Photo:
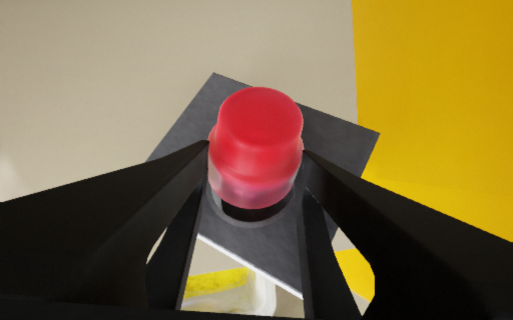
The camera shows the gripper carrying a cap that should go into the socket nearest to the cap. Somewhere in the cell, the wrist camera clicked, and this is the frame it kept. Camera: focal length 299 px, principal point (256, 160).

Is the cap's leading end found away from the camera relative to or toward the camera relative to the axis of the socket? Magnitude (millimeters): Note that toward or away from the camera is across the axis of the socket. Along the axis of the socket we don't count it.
0.5 mm away

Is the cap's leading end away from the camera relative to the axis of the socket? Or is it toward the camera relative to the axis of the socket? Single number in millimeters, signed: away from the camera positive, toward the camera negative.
0.5

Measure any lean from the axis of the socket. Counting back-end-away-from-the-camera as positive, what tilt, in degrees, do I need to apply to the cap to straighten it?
-7.9 degrees

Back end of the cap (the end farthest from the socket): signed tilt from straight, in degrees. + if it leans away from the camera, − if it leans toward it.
7.9°

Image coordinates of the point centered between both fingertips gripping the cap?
(254, 161)

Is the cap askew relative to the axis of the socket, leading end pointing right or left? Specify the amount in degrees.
16.3° left

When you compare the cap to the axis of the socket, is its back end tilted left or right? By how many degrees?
16.3° right

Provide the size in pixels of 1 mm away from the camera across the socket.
2.2

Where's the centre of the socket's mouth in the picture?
(253, 178)

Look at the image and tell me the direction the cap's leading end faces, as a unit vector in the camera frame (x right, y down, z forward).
[-0.11, 0.62, 0.77]

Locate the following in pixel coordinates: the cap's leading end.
(251, 169)

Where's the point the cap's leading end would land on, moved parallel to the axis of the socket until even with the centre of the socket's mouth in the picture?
(253, 177)

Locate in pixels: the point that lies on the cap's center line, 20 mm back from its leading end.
(257, 134)

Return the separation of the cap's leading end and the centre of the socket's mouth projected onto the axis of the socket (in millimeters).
7.4
